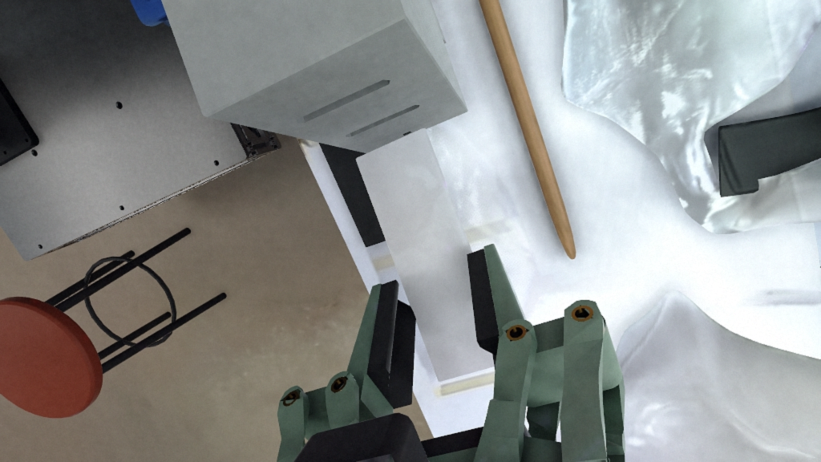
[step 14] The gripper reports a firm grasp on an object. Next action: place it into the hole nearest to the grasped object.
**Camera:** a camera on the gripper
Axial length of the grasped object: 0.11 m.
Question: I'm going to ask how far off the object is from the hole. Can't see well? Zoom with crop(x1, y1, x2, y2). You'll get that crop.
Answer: crop(110, 0, 560, 450)
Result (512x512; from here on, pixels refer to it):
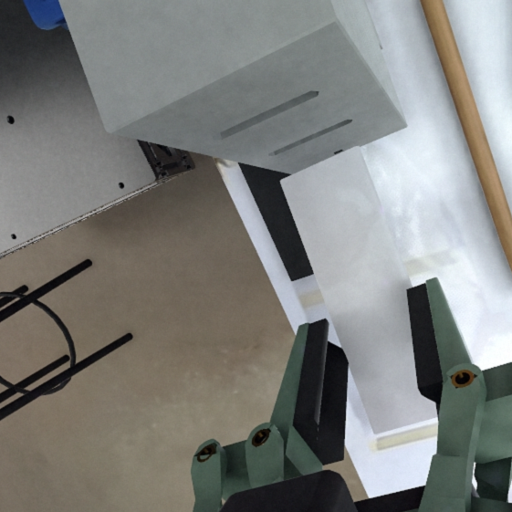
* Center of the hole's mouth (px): (309, 138)
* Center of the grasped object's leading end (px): (318, 163)
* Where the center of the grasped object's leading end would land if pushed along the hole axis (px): (309, 137)

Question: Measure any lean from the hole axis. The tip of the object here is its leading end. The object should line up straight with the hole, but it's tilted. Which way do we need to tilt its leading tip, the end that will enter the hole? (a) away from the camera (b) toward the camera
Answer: b

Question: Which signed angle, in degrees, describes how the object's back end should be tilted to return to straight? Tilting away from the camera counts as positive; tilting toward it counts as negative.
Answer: +3°

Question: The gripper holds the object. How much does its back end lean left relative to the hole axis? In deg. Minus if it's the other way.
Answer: -1

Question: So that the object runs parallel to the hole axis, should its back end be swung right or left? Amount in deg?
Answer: Left, 1°
